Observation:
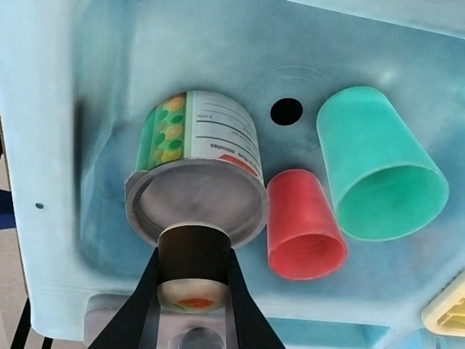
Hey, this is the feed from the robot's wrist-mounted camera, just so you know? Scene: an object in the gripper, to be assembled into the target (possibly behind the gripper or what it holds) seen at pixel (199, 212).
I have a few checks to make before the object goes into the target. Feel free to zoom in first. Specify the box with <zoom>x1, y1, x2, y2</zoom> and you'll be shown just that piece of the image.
<zoom>20, 59, 310, 349</zoom>
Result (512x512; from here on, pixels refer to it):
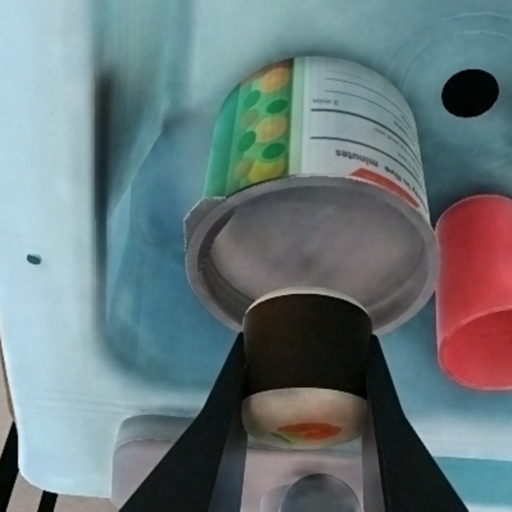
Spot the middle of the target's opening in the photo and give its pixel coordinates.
[315, 271]
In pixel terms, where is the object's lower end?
[308, 309]
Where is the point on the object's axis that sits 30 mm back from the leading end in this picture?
[306, 425]
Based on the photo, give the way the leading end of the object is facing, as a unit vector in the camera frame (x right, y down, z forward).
[-0.03, -0.84, 0.54]
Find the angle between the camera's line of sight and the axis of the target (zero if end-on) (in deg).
47 deg
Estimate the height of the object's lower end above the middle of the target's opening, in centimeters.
0.90 cm
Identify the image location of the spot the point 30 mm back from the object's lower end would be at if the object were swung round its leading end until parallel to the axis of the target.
[306, 410]
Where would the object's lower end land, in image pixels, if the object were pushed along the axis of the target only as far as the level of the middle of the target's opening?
[308, 283]
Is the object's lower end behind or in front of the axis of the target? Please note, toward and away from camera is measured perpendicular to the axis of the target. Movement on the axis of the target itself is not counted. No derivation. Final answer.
Behind
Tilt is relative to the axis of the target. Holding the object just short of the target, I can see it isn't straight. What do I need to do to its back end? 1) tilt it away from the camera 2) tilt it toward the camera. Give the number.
2
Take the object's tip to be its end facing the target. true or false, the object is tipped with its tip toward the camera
true
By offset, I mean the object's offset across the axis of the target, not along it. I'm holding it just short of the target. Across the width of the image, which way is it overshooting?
To the left.
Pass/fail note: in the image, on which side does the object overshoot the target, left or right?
Left
